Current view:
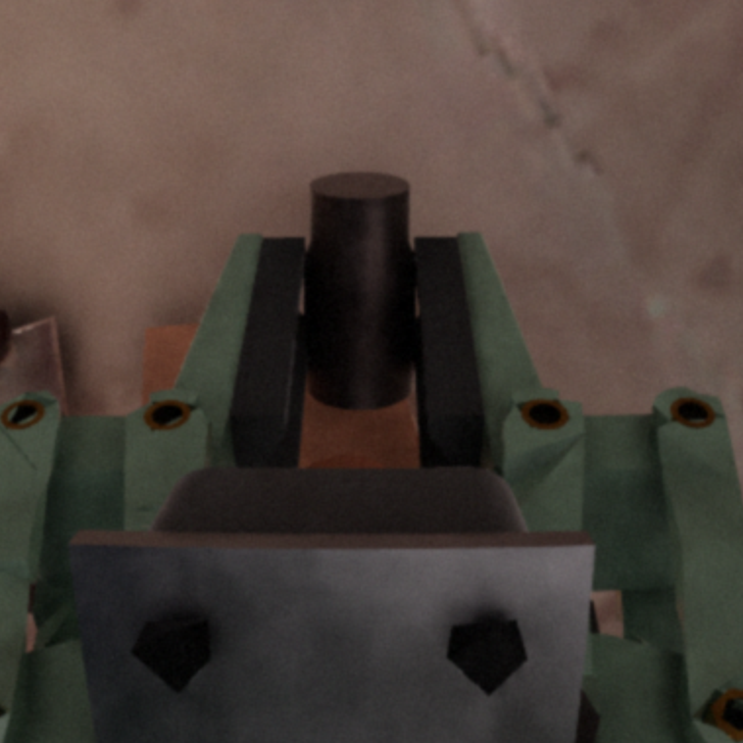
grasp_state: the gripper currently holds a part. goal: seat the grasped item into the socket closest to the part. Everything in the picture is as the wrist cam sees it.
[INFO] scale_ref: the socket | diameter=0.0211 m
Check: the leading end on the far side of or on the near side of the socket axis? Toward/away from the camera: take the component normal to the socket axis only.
Far side
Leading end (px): (359, 384)
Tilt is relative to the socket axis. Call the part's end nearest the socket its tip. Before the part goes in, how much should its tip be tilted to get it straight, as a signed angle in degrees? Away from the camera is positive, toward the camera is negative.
+11°
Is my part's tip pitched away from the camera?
No.
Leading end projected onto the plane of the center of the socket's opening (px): (357, 484)
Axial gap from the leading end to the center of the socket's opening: 25.9 mm
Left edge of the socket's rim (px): (293, 489)
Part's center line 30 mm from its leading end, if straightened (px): (363, 242)
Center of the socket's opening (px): (347, 490)
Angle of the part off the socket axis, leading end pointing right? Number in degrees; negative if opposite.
1
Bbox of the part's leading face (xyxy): [305, 360, 413, 410]
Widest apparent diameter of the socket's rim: 106 px
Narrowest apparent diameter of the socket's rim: 74 px
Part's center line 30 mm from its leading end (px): (359, 229)
